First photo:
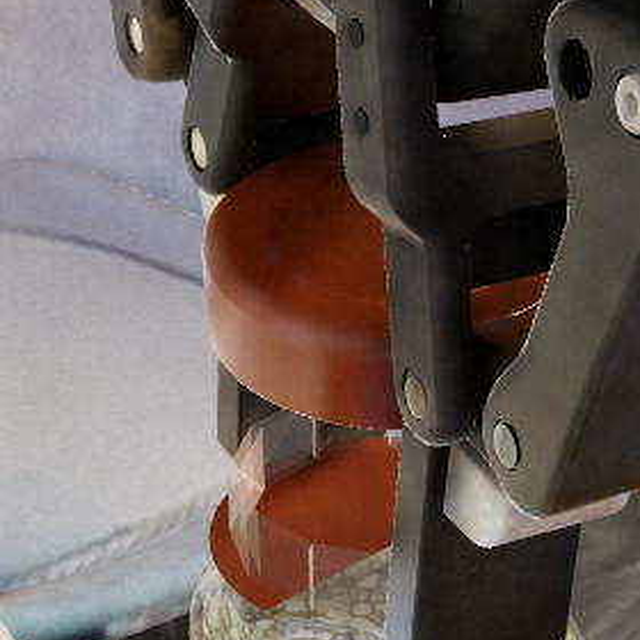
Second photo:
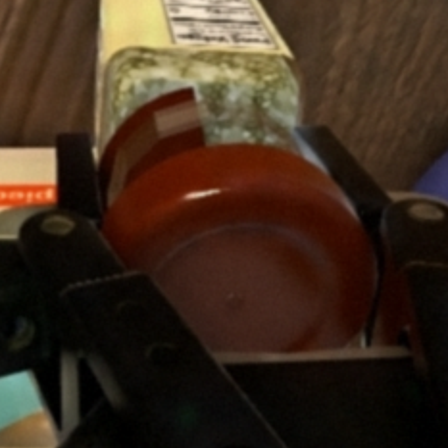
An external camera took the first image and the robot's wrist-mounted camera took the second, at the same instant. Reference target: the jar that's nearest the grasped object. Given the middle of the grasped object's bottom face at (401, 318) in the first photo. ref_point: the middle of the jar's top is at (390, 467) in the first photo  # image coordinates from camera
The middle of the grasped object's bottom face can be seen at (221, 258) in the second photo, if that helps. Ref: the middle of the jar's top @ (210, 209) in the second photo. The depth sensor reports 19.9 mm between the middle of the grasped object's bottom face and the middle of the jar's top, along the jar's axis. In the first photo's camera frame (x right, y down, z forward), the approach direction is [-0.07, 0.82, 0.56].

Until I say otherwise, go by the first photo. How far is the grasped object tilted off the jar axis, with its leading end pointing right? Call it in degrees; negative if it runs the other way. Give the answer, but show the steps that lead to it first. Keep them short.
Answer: Leading end at (401, 318)
10 mm back along its center line: (400, 247)
If it were straight, that would be at (401, 243)
The difference has a component of 1.2 px left
At about 8.76 px/mm, that's 1.2 / 8.76 = 0.1 mm
Its back end leans asin(0.1 / 10) = 1° that way, so its leading end points right
=> +1

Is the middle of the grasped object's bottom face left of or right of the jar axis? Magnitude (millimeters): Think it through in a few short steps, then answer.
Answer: Leading end at (401, 318), jar at (390, 467)
Gap along the axis ≈ 19.9 mm
Pushed straight on, it lands at (401, 459)
Its miss has a component of 11.3 px right
Scale that way ≈ 8.3 px/mm
Offset = 11.3 / 8.3 = 1.4 mm
=> right, 1.4 mm

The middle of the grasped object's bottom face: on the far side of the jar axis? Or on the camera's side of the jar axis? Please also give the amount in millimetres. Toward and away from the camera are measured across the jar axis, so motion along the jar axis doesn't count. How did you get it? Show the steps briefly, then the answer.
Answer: The first photo: leading end at (401, 318), jar at (390, 467)
The second photo: leading end at (221, 258), jar at (210, 209)
Let g be the gap along the axis, d the offset away from the first photo's camera, and s the offset to the right in the first photo
s ≈ 1.4 mm
In the first photo it looks 17.4 mm out along the axis: 0.83 g + 0.56 d = 17.4
In the second photo it looks 8.4 mm out along the axis: 0.51 g - 0.59 d - 0.63 s = 8.4
Solving: g = 19.9 mm, d = 1.5 mm
=> far side, 1.5 mm

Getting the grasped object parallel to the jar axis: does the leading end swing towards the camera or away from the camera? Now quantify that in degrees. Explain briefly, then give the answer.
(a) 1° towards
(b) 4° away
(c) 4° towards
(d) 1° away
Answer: If it were straight, the grasped object would be seen about 60° from end-on
It's seen about 56° from end-on
Its back end leans 60 - 56 = 4° towards the camera, so its leading end points away from the camera
=> c
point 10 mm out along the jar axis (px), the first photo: (390, 397)
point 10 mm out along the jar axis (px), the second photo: (217, 237)
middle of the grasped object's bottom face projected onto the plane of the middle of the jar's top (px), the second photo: (206, 200)
